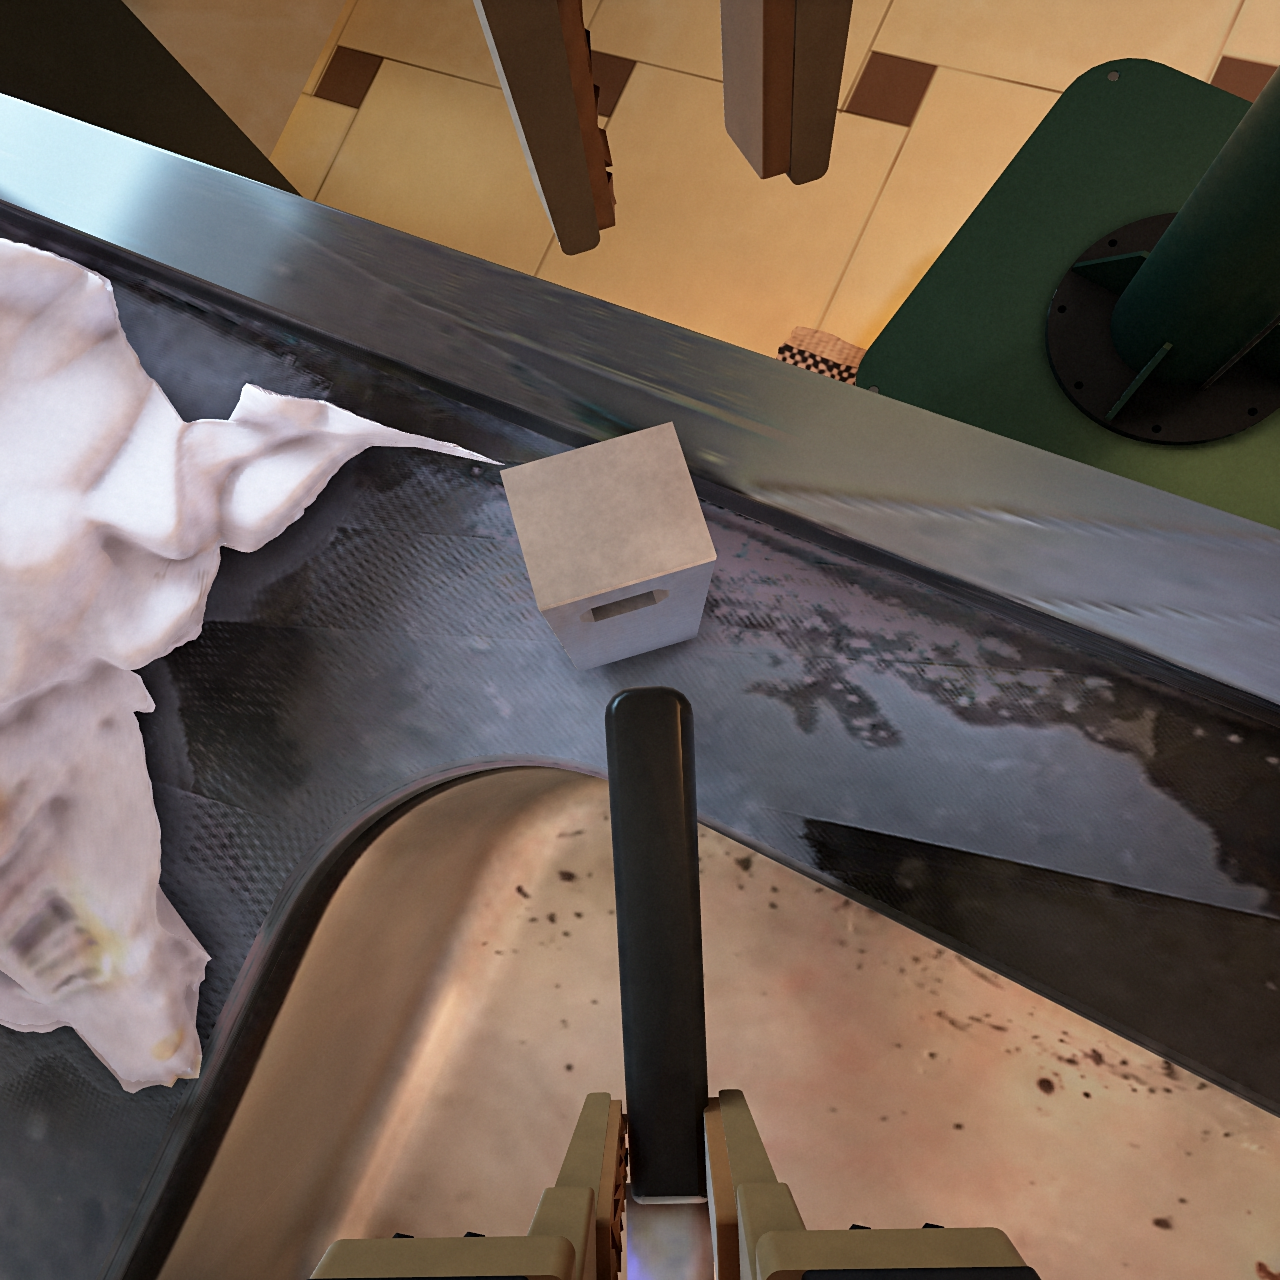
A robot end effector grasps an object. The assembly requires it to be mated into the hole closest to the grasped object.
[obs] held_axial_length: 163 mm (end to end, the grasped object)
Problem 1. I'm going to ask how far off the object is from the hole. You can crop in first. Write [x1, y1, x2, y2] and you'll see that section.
[360, 440, 920, 1000]
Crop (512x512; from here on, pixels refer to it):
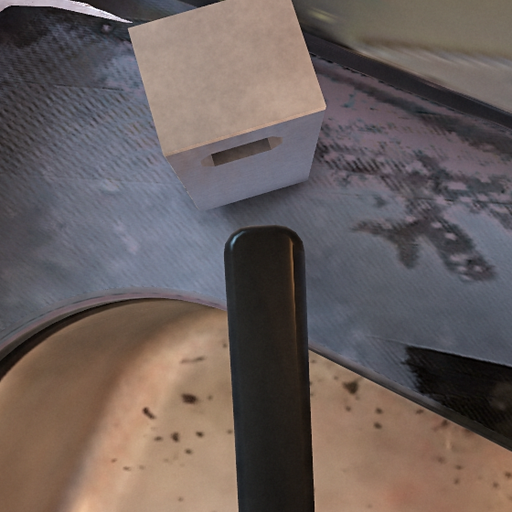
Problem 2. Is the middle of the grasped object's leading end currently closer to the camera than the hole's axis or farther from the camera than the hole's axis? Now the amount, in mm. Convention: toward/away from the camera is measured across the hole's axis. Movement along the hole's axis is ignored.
Farther, 0.5 mm
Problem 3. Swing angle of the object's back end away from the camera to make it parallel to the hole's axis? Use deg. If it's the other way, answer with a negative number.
4
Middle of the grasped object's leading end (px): (262, 226)
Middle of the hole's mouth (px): (242, 152)
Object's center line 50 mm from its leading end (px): (273, 466)
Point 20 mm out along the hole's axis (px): (267, 236)
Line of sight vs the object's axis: 79°
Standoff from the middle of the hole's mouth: 17.7 mm
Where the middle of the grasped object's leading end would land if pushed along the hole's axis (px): (240, 153)
